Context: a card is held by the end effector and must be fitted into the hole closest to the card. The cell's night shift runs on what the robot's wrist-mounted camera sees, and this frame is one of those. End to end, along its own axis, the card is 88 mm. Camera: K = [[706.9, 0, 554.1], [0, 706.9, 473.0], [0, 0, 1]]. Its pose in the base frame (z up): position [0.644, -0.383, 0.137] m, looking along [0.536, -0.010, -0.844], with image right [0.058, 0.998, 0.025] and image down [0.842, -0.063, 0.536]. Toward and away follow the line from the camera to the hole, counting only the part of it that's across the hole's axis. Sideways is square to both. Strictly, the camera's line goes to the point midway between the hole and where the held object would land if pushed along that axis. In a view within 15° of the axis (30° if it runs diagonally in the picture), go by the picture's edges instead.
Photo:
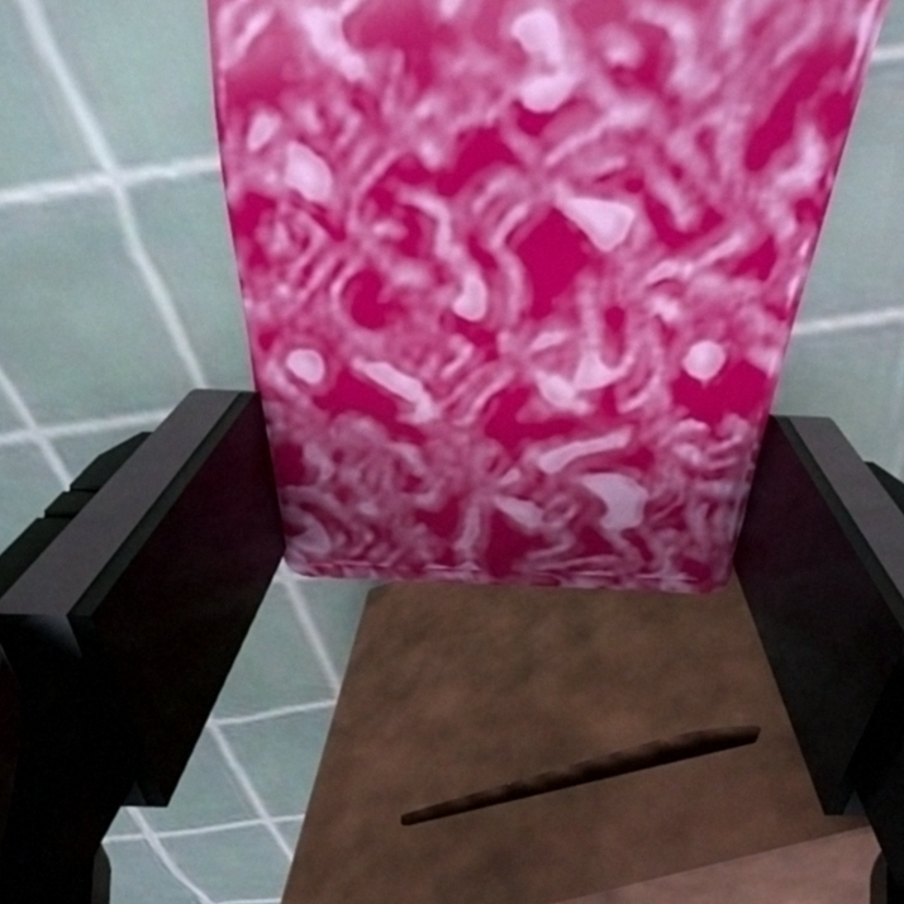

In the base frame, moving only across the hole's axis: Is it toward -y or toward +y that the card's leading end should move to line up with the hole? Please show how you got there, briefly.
Move to the right ≈ -6.5 mm, along [-0.29, 0.87, -0.40]
Move further from the camera ≈ 2.6 mm, along [0.13, -0.38, -0.92]
y: -6.5 × 0.87 + 2.6 × -0.38 = -6.6 mm
=> -y

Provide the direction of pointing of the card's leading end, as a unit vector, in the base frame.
[0.99, -0.15, 0.01]

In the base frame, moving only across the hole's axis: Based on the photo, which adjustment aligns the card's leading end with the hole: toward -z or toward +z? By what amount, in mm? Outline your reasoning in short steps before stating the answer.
Move to the right ≈ -6.5 mm, along [-0.29, 0.87, -0.40]
Move further from the camera ≈ 2.6 mm, along [0.13, -0.38, -0.92]
z: -6.5 × -0.4 + 2.6 × -0.92 = 0.2 mm
=> 0.2 mm +z

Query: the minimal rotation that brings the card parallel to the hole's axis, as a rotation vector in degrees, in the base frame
[0, 0, 27]

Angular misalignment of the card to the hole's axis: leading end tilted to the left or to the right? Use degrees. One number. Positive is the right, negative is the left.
-25

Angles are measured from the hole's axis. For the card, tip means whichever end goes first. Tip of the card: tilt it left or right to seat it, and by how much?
Right by 25°

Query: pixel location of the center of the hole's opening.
(570, 773)

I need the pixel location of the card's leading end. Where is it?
(510, 586)

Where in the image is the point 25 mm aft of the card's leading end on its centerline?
(524, 416)

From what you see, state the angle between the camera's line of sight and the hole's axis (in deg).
39

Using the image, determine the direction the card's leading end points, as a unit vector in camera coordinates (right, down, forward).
[-0.10, 0.84, 0.53]

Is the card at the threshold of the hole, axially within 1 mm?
No

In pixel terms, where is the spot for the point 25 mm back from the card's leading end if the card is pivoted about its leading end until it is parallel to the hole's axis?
(420, 431)

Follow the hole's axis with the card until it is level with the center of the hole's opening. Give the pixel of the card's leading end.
(611, 761)

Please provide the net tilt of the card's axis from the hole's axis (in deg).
27
